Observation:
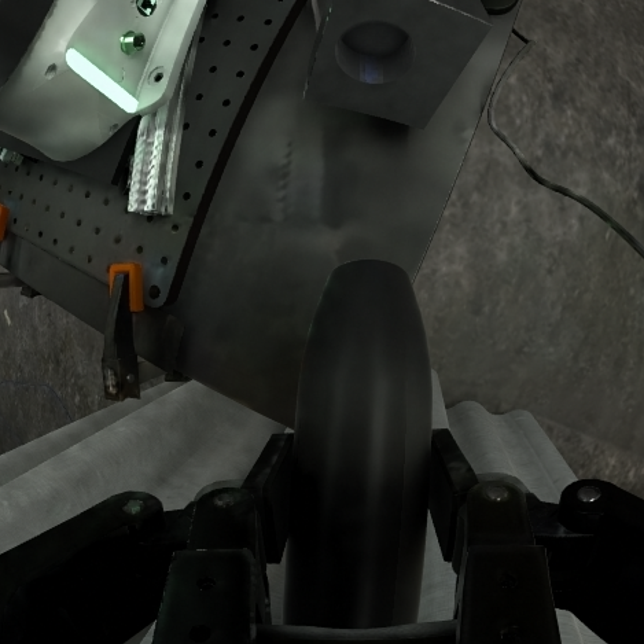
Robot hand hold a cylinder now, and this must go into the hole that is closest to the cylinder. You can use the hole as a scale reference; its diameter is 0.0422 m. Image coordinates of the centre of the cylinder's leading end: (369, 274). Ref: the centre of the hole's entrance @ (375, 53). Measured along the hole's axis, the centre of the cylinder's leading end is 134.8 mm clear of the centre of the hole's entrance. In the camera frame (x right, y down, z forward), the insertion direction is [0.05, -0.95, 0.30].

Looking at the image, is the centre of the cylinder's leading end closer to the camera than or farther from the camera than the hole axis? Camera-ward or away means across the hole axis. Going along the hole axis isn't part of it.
Closer
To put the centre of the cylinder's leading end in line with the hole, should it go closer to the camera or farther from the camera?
Farther
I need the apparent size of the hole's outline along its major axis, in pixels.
80
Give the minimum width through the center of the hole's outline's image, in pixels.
63
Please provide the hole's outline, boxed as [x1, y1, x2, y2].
[335, 20, 415, 83]
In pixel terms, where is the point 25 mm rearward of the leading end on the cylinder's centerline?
(366, 351)
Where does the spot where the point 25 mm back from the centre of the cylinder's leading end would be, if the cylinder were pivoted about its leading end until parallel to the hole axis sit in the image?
(368, 351)
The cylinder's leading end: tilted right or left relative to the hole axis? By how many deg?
1° right
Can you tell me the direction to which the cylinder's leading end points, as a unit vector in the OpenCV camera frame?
[0.06, -0.96, 0.29]
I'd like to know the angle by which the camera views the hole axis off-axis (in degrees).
32
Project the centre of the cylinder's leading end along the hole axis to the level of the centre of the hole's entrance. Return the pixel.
(368, 42)
